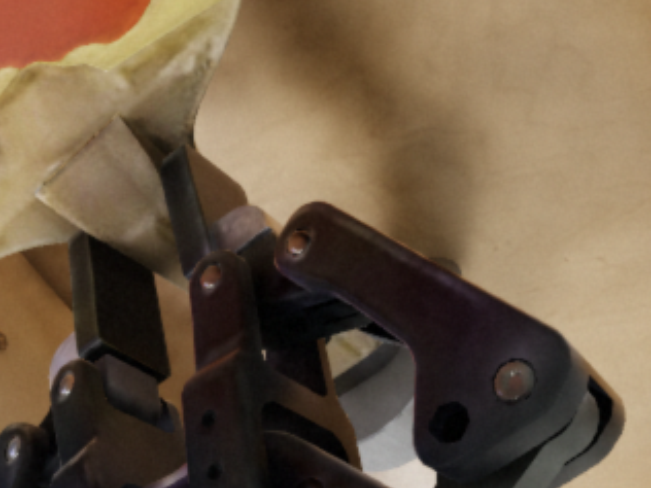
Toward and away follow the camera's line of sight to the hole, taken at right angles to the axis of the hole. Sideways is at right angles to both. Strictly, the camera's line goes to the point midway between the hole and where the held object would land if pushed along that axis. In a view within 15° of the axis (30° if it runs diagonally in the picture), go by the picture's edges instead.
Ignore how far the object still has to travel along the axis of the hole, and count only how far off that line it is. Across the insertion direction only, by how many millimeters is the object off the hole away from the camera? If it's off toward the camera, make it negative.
-1.6 mm

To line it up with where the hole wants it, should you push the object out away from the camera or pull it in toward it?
Push out

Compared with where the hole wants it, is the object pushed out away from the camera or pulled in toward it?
Pulled in

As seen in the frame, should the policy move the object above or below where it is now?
Below

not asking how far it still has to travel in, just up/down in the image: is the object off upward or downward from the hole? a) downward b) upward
b
